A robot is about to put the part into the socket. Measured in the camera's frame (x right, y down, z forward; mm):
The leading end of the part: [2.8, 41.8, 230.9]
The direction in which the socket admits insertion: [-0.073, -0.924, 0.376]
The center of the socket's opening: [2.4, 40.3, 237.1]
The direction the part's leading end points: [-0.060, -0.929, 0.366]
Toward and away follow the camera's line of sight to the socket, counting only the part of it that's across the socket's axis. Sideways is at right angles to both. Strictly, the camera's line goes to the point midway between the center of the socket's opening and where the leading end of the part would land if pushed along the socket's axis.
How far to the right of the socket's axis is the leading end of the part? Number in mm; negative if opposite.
0.3

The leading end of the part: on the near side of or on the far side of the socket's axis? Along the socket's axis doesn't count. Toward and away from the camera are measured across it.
near side

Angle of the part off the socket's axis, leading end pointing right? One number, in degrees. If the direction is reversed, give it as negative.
1

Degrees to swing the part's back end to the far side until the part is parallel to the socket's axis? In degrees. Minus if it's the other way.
-1
